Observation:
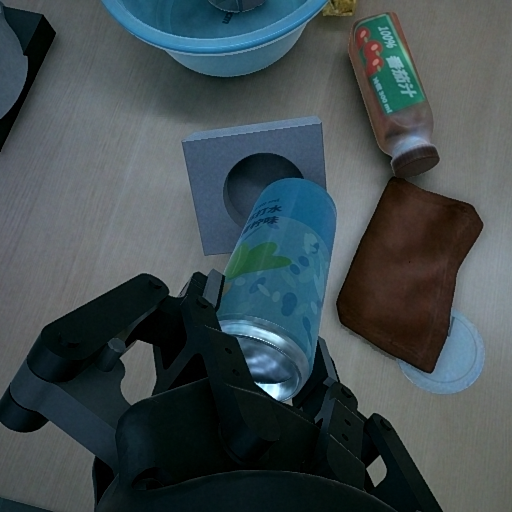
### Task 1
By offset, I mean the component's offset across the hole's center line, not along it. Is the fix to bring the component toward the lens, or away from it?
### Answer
Toward the lens, 6.8 mm.
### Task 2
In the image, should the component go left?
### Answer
Yes
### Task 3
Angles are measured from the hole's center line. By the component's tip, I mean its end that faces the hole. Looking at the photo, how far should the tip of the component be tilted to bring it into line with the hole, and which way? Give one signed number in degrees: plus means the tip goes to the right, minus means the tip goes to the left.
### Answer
-11°
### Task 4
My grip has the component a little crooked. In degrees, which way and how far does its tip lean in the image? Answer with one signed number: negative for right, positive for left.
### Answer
-11°
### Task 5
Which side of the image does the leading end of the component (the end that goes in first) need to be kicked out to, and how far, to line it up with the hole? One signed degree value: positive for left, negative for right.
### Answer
11°
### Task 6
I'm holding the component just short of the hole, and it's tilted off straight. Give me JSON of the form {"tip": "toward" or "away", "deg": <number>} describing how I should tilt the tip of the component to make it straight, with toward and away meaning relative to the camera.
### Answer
{"tip": "away", "deg": 16}
